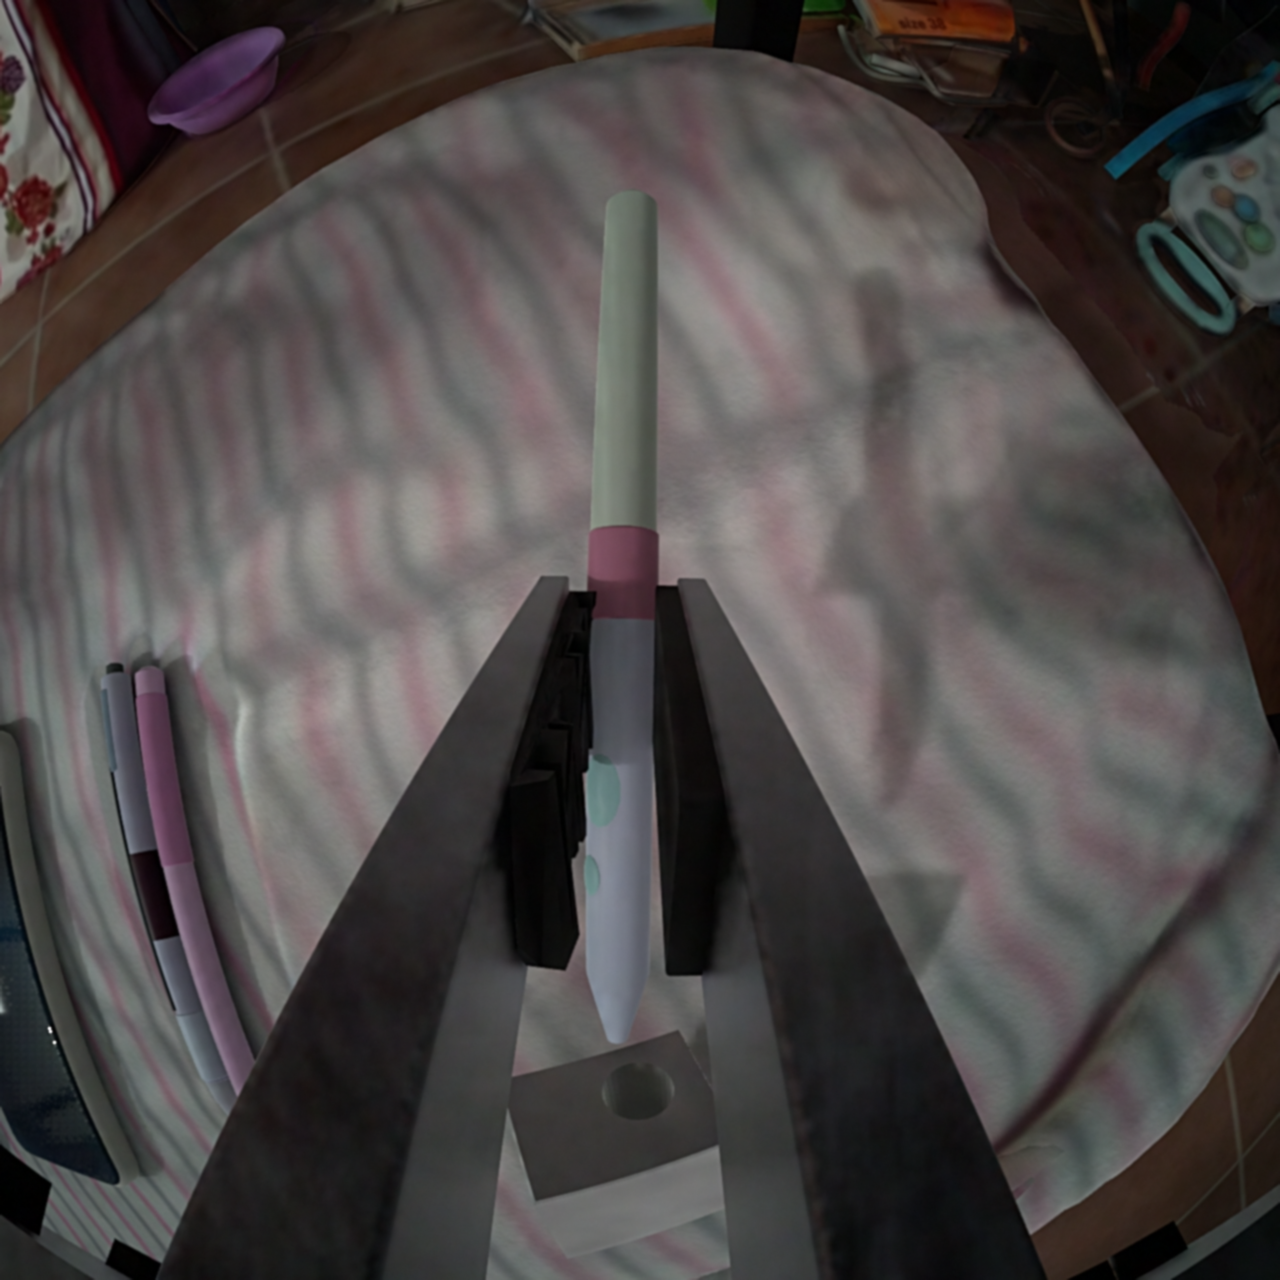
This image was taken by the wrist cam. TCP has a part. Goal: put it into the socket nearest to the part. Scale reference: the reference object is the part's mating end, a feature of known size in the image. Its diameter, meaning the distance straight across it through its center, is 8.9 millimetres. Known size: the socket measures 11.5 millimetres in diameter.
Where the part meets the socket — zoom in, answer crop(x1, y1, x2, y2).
crop(470, 840, 840, 1210)
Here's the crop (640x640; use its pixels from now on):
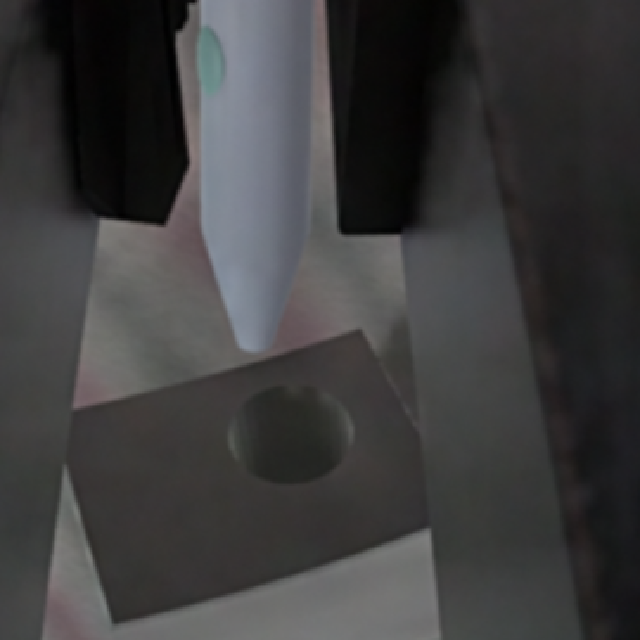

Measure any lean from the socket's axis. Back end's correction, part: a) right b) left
b

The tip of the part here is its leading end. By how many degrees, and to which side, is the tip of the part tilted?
6° to the left

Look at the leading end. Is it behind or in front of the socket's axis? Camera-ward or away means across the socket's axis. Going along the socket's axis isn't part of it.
Behind

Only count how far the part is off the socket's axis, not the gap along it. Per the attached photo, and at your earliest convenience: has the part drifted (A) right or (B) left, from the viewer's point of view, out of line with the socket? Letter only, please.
B

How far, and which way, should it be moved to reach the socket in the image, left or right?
2 mm right

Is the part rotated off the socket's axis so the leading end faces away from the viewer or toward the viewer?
Toward

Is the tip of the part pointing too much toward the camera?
Yes

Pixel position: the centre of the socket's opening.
(290, 433)

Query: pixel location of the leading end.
(255, 343)

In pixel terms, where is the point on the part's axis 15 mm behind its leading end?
(256, 196)

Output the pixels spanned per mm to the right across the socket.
10.7

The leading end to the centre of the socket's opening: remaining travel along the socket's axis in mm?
13 mm

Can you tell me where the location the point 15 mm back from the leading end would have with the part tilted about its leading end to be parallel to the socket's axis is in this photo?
(239, 239)

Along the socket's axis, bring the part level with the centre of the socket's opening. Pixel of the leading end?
(266, 415)

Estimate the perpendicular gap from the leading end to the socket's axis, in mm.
3
